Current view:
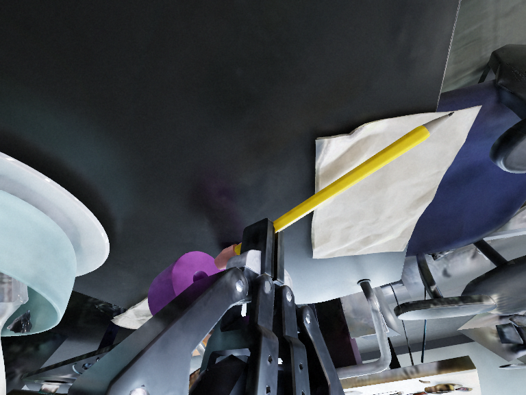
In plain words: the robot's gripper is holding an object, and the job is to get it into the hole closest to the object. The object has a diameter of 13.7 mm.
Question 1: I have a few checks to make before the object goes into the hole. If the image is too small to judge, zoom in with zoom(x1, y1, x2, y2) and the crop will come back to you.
zoom(160, 230, 260, 330)
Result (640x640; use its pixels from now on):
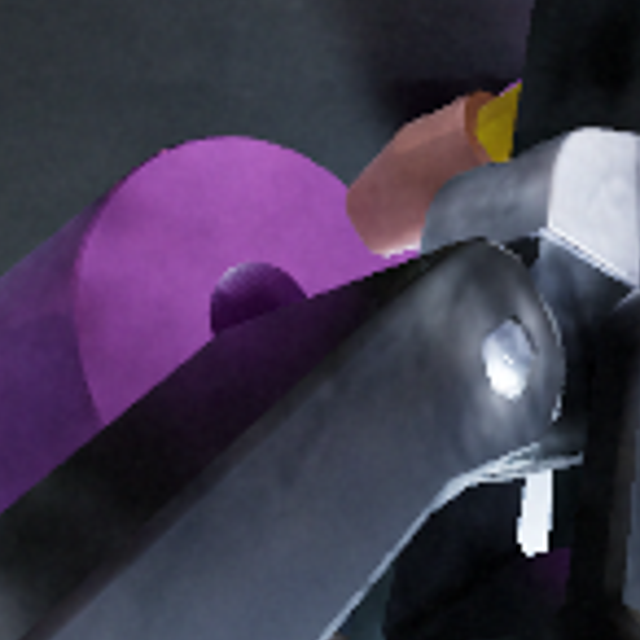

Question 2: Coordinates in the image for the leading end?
(361, 226)

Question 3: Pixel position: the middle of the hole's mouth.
(263, 320)

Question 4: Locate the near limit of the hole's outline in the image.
(219, 350)

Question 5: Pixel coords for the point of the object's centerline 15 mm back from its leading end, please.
(453, 167)

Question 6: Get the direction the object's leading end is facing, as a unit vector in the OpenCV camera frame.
[-0.76, 0.55, 0.36]

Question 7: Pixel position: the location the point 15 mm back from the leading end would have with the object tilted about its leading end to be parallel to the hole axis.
(442, 170)

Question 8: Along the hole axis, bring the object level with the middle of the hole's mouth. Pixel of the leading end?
(249, 302)

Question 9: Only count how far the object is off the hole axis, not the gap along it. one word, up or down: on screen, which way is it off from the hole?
up

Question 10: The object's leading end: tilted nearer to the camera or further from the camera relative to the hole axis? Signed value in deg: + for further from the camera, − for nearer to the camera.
-7

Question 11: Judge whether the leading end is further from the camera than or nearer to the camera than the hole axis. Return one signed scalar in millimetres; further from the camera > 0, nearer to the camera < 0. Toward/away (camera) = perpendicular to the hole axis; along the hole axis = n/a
-0.4
